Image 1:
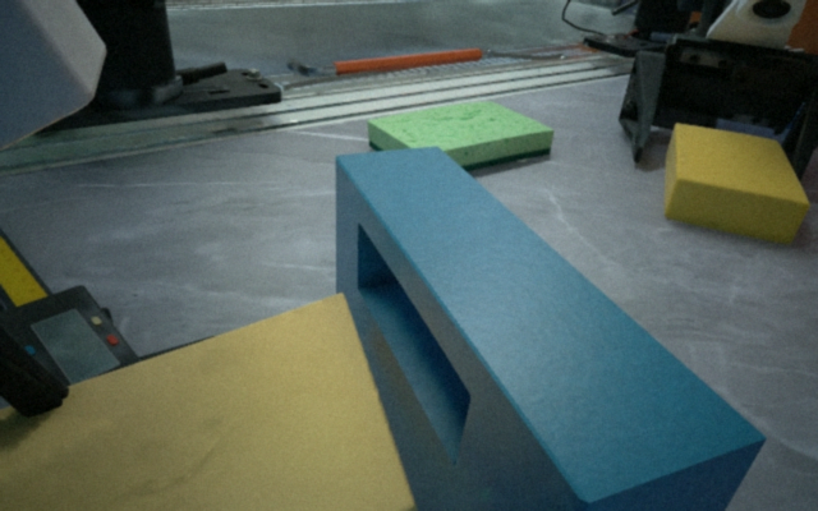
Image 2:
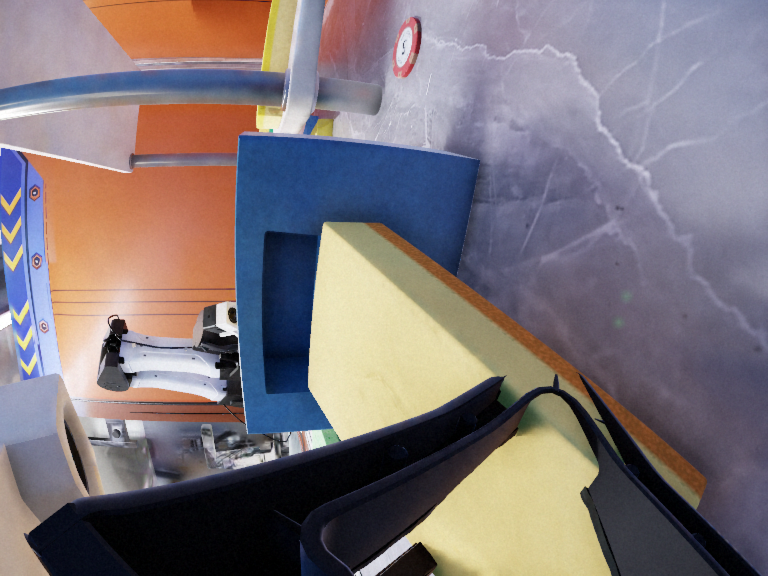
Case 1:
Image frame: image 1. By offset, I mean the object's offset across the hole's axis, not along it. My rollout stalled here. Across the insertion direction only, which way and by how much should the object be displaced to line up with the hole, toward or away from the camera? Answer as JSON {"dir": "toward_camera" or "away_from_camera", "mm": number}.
{"dir": "toward_camera", "mm": 5.6}
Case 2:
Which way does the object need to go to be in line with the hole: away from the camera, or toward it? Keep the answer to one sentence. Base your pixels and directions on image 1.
It needs to go toward the camera.
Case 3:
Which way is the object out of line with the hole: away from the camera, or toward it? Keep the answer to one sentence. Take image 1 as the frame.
It is out of line away from the camera.
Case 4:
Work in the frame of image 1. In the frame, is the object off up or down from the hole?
down
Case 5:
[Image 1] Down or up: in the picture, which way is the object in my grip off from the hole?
down
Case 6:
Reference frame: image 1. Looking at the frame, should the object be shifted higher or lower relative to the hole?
Higher
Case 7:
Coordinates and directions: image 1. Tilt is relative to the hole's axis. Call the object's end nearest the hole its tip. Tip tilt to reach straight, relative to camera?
14° away from the camera.
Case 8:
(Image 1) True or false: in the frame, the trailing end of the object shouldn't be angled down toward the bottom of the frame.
True
